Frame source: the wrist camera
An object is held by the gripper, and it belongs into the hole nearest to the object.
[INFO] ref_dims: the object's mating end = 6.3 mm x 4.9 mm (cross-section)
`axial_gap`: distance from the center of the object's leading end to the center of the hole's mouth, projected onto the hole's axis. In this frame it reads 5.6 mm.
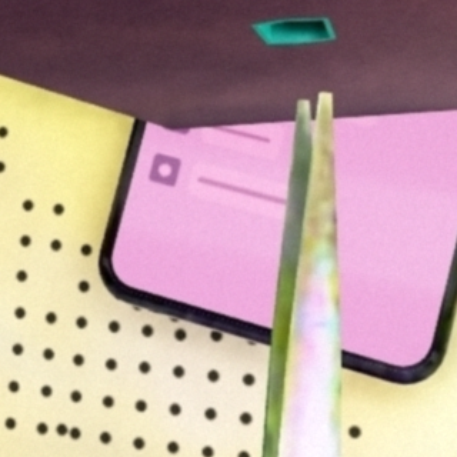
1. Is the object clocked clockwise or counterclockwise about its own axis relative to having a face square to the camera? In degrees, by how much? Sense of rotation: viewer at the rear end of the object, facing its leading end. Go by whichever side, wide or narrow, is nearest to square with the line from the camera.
clockwise, 27°

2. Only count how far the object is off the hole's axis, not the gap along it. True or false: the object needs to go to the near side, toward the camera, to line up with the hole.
True

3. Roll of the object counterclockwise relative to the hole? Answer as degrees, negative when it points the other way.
-35

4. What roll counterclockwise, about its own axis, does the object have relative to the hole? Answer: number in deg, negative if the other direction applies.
-35

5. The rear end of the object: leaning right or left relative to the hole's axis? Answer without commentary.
left

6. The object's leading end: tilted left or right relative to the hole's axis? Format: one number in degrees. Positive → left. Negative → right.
-5
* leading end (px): [314, 95]
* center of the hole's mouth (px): [295, 32]
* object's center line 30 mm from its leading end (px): [304, 366]
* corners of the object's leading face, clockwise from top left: [296, 98], [321, 90], [333, 92], [308, 100]
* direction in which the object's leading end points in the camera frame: [0.04, -1.00, 0.07]
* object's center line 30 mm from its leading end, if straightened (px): [328, 365]
